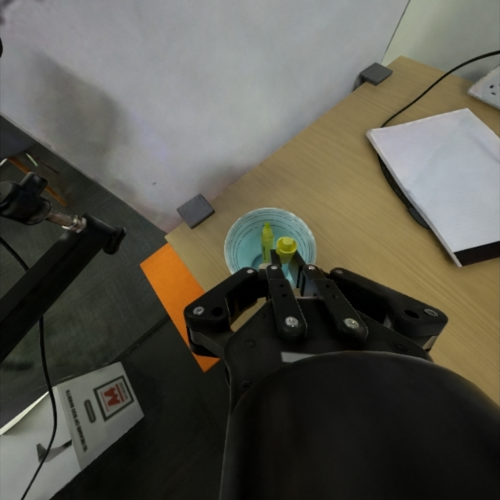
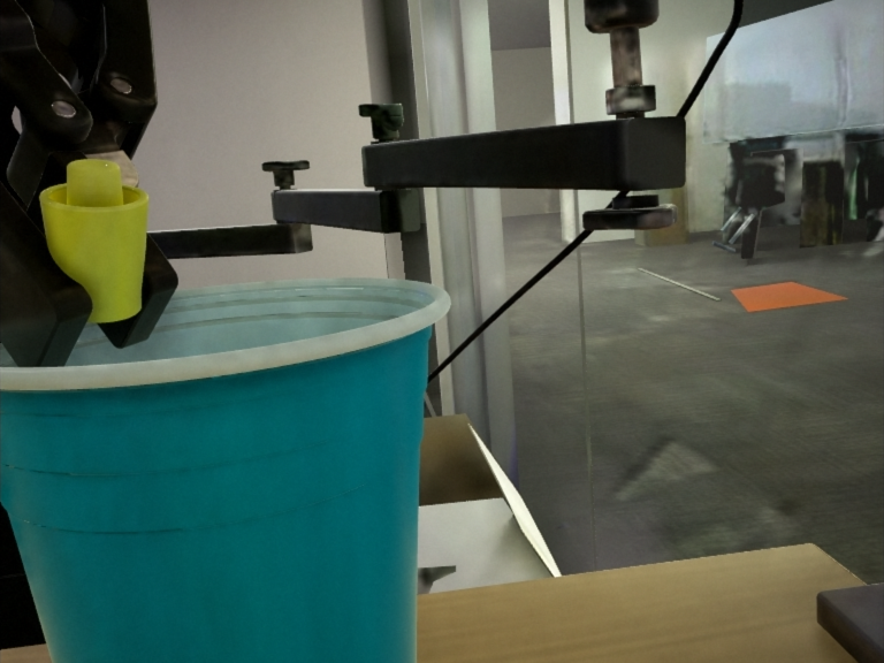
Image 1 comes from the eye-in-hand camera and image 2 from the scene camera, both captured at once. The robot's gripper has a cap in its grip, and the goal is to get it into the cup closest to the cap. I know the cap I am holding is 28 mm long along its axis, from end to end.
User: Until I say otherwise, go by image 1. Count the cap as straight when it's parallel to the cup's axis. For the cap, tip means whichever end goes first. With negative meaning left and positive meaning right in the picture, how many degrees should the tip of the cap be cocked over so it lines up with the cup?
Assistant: 2°

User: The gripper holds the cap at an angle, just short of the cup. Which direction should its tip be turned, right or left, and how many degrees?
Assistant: Right, 2 degrees

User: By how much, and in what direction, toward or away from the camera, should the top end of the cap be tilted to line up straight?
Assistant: 16° toward the camera

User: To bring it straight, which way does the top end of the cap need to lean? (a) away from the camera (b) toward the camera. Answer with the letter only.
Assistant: b

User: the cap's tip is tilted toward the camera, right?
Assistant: yes

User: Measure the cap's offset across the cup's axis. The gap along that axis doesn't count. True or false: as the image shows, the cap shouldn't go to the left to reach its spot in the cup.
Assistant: False

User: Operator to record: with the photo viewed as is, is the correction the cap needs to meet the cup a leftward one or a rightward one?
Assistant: Leftward

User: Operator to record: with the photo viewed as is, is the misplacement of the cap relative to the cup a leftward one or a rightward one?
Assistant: Rightward

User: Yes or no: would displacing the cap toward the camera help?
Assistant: No

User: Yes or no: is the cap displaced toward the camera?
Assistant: Yes
